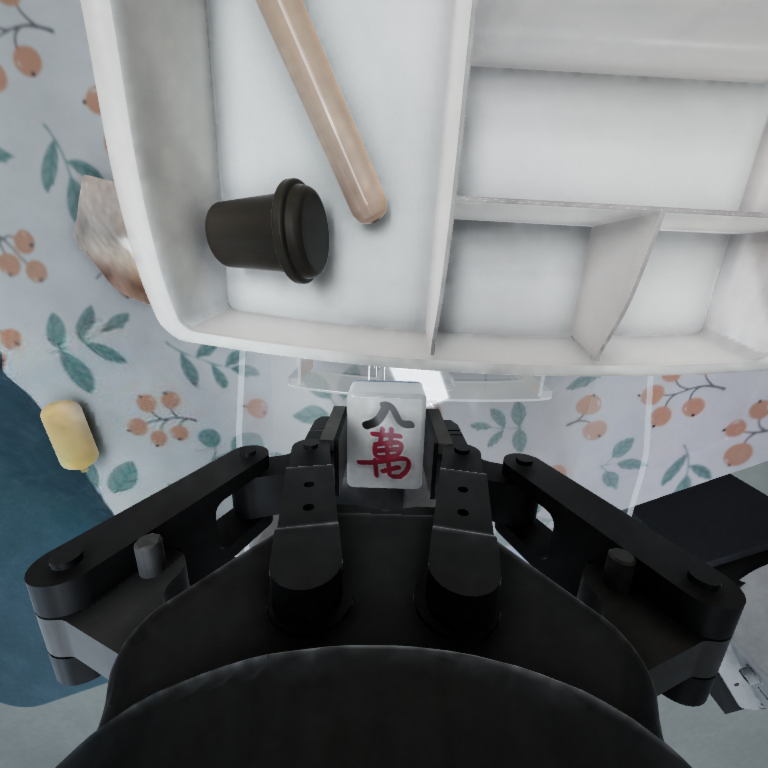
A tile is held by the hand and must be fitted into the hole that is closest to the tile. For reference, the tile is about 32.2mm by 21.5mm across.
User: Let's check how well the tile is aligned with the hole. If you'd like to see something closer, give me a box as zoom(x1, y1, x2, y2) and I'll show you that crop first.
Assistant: zoom(290, 370, 520, 600)
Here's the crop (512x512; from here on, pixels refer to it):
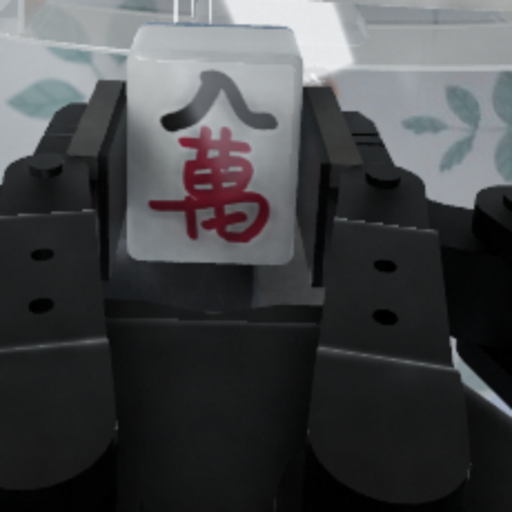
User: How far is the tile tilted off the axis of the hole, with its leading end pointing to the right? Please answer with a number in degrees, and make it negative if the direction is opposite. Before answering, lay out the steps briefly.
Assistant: Leading end at (210, 237)
30 mm back along its center line: (214, 100)
If it were straight, that would be at (216, 102)
The difference has a component of 1.7 px to the left
At about 5.12 px/mm, that's 1.7 / 5.12 = 0.3 mm
Its rear end leans asin(0.3 / 30) = 1° that way, so its leading end points to the right
Answer: 1
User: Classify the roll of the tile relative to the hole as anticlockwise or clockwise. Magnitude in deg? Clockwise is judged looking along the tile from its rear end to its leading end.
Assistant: clockwise, 1 degree
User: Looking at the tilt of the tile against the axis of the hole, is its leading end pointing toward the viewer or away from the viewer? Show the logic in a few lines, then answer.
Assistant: If it were straight, the tile would be seen about 58° from end-on
It's seen about 60° from end-on
Its rear end leans 60 - 58 = 2° away from the viewer, so its leading end points toward the viewer
Answer: toward
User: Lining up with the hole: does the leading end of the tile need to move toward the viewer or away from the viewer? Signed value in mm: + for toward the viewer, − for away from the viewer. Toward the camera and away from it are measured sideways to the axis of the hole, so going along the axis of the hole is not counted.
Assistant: 1.7
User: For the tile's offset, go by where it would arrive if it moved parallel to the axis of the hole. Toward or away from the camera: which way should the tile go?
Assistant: Toward the camera
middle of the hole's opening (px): (173, 273)
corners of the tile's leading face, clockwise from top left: (139, 209), (284, 214), (291, 268), (127, 263)
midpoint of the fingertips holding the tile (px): (213, 141)
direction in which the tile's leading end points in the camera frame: [-0.02, 0.96, 0.27]
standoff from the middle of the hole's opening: 7.6 mm
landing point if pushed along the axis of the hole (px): (209, 269)
